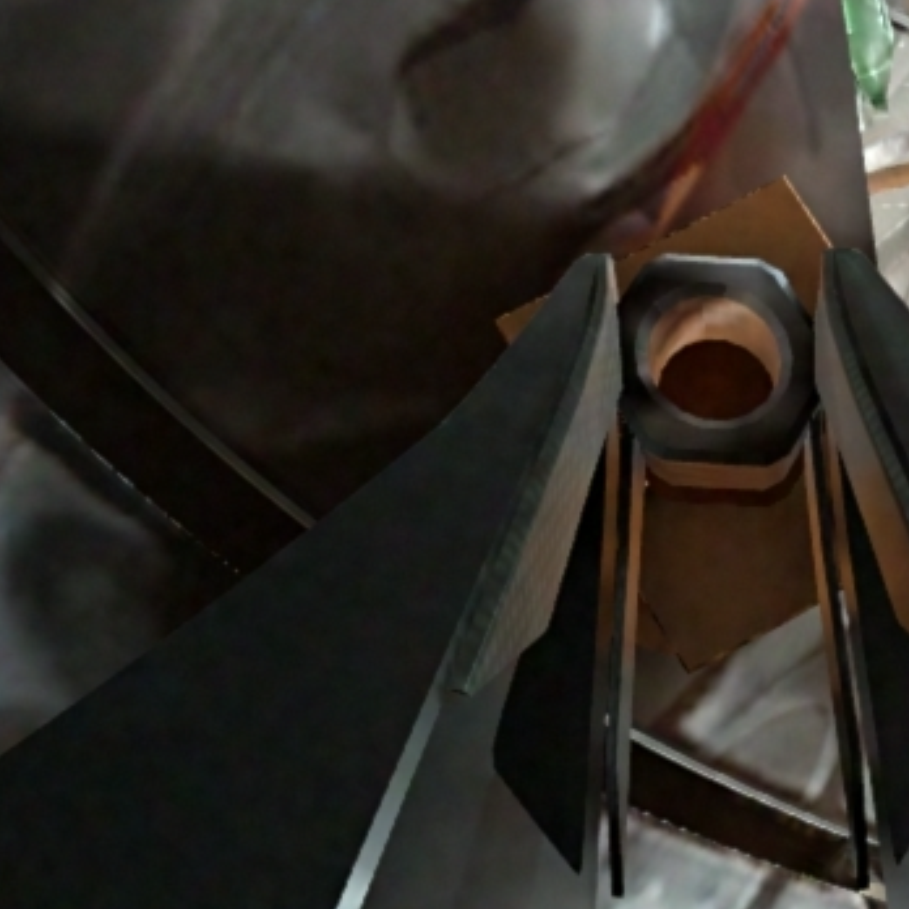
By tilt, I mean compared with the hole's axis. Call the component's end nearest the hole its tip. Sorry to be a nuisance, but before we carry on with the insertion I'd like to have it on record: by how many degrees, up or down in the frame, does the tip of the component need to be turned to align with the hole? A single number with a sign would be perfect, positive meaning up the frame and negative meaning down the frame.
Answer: +3°
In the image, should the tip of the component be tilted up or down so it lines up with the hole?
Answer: up
